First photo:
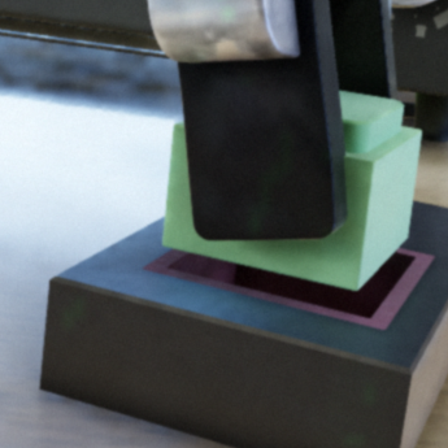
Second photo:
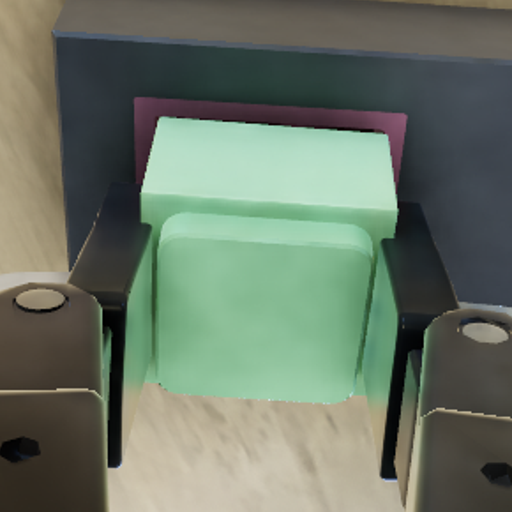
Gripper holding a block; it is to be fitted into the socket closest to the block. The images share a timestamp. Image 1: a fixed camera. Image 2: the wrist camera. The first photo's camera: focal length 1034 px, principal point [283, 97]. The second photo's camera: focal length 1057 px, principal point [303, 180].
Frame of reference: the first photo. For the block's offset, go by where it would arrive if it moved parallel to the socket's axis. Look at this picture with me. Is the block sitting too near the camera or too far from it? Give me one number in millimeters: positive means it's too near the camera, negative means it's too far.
-0.7 mm
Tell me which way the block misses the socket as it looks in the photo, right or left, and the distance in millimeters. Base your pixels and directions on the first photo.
Left, 1.6 millimeters
